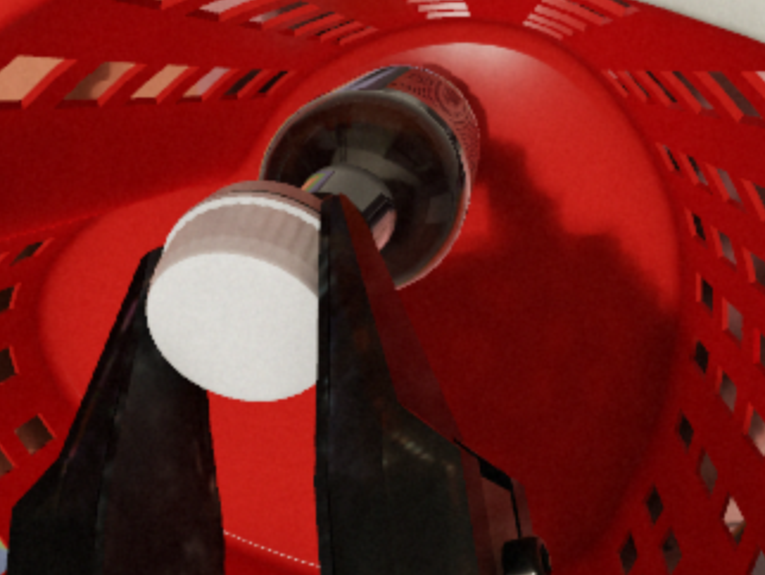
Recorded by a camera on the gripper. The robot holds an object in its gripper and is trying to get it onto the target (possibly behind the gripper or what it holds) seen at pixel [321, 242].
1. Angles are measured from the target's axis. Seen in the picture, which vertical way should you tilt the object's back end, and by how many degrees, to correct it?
Up, 15°
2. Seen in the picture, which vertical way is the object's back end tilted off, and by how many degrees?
Down, 15°
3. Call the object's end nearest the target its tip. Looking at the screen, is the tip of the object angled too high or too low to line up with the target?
Too high
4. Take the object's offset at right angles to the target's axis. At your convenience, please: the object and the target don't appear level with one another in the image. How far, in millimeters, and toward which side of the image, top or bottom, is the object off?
Toward the top, 2 mm
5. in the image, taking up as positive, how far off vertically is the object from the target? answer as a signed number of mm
+2 mm
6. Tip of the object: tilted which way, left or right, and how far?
3° to the left
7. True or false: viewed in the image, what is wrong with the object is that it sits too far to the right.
False
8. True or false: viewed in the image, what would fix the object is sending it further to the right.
True
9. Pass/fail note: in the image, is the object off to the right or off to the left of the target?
Off to the left
